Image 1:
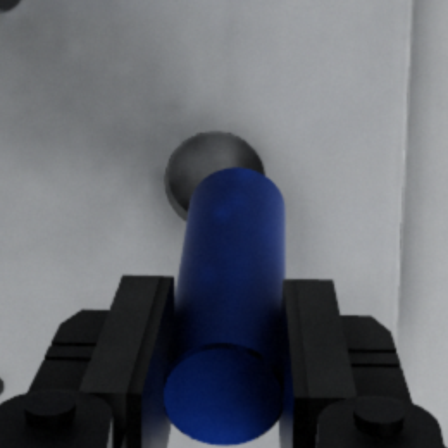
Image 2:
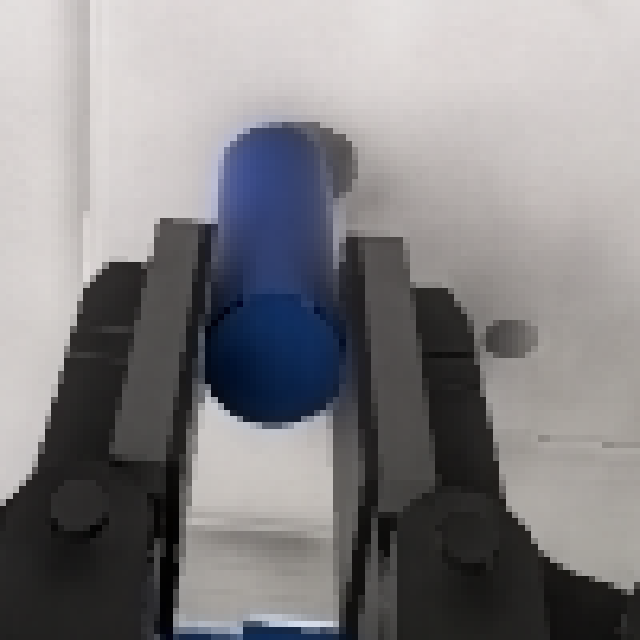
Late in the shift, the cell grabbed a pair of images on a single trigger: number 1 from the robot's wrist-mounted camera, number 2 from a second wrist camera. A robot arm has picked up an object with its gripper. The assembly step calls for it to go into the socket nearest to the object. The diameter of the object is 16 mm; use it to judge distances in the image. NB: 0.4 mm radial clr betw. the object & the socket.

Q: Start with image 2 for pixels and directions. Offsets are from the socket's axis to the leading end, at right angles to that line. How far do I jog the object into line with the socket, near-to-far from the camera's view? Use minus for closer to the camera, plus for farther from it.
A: +3.7 mm

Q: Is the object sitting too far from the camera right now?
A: No
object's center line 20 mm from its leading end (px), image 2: (273, 238)

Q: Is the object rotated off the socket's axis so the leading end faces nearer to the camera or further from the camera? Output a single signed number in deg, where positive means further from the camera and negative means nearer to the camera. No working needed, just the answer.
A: 17.8

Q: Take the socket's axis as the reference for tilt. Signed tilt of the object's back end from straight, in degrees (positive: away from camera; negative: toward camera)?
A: -17.8°
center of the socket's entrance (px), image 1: (214, 181)

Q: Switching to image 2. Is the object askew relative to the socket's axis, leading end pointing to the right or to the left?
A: left
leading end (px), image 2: (273, 175)
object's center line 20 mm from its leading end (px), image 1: (232, 274)
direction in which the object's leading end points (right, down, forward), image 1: [0.01, -0.39, 0.92]
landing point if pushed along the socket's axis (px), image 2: (275, 146)

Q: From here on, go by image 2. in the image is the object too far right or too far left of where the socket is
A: too far left
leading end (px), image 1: (237, 209)
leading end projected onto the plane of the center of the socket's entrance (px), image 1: (237, 201)
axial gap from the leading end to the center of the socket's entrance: 6.4 mm
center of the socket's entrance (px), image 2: (300, 166)
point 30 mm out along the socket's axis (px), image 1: (208, 216)
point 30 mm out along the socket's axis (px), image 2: (294, 320)
